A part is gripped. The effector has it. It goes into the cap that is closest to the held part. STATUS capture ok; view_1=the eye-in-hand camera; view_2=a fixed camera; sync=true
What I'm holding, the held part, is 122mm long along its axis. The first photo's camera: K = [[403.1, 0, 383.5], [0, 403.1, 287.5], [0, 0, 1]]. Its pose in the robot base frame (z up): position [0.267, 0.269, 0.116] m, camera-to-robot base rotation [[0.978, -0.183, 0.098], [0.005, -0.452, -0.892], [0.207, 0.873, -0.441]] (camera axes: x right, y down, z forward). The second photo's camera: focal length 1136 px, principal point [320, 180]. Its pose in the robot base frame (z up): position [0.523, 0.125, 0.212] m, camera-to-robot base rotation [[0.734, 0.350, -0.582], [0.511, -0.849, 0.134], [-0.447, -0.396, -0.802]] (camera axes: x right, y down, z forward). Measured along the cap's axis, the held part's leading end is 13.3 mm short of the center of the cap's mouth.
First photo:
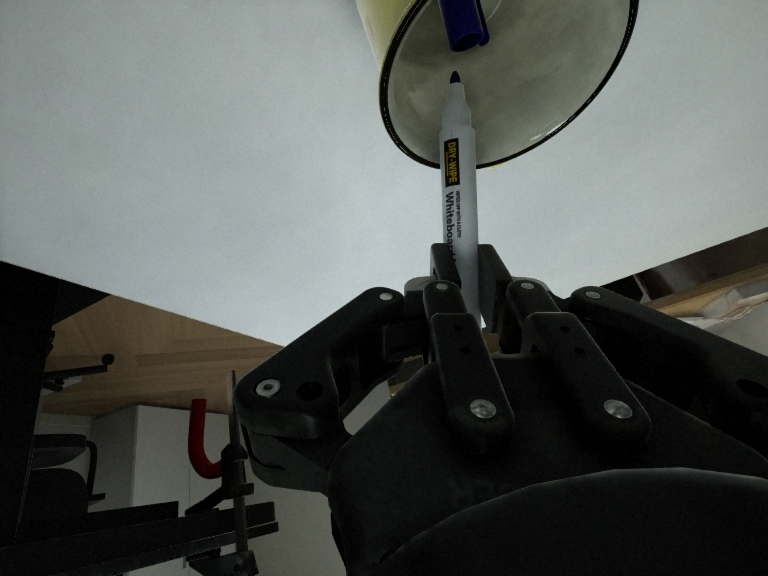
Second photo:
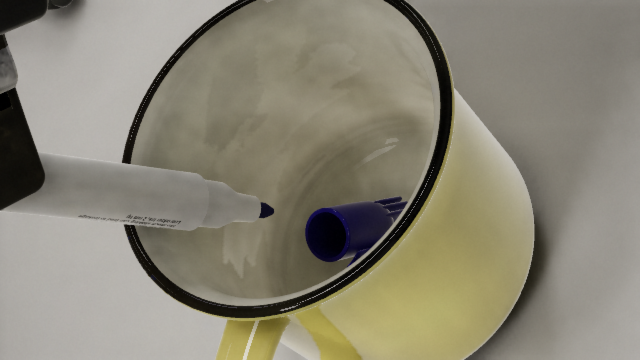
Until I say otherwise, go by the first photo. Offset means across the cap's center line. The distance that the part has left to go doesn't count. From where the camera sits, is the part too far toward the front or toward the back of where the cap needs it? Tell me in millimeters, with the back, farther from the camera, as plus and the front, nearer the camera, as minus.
-9 mm
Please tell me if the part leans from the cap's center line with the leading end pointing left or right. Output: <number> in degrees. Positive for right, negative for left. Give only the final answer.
11
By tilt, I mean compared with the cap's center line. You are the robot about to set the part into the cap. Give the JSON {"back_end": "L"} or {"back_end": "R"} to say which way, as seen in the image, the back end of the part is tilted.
{"back_end": "L"}
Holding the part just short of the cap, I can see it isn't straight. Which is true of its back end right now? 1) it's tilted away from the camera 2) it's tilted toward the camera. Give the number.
2
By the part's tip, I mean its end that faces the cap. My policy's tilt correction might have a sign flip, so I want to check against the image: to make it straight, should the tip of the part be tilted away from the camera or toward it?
The tip should be tilted toward the camera.
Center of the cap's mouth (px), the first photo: [466, 42]
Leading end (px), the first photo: [454, 71]
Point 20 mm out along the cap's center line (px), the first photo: [477, 85]
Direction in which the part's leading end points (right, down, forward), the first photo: [-0.02, -1.00, 0.09]
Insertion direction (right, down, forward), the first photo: [-0.26, -0.96, -0.05]
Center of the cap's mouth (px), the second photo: [326, 235]
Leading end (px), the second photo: [273, 211]
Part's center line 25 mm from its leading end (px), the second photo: [201, 203]
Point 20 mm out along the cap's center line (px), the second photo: [284, 244]
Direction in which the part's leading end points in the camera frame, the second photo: [0.72, 0.11, 0.68]
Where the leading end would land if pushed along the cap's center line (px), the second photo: [301, 206]
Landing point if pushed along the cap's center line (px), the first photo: [447, 41]
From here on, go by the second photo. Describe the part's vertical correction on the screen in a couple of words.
Move it down
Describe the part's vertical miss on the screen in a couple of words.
Too far up
